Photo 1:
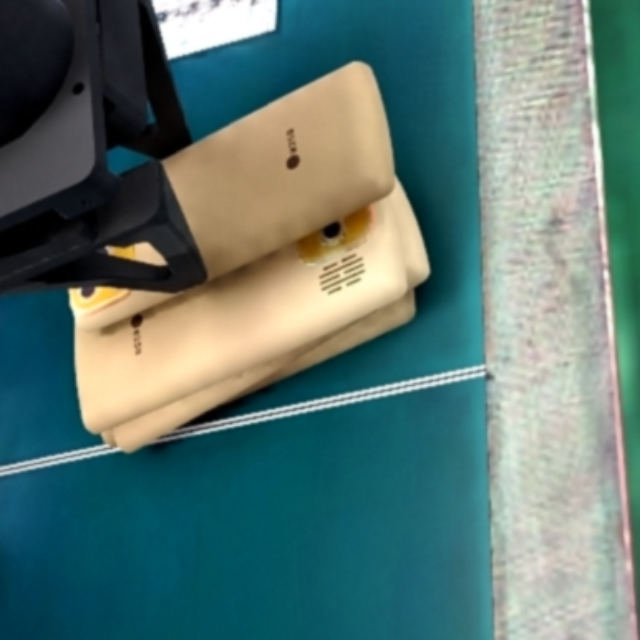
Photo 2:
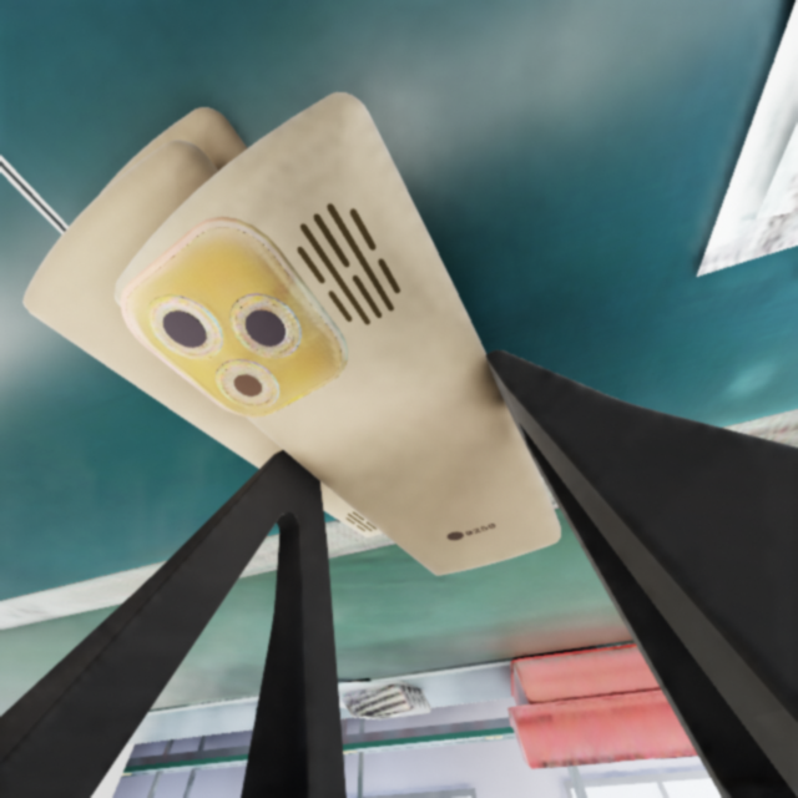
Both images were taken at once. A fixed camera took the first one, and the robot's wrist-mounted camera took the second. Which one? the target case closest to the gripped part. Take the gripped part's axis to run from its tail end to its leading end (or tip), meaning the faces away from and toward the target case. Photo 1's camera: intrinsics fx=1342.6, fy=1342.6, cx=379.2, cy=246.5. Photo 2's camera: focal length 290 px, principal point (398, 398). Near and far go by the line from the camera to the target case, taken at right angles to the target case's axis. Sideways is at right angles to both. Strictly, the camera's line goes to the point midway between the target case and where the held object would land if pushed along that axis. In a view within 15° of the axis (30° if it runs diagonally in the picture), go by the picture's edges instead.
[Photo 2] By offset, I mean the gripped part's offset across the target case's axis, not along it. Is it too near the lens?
Yes
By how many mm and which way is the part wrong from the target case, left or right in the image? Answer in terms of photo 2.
29.8 mm right
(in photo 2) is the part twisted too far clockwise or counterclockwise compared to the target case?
clockwise
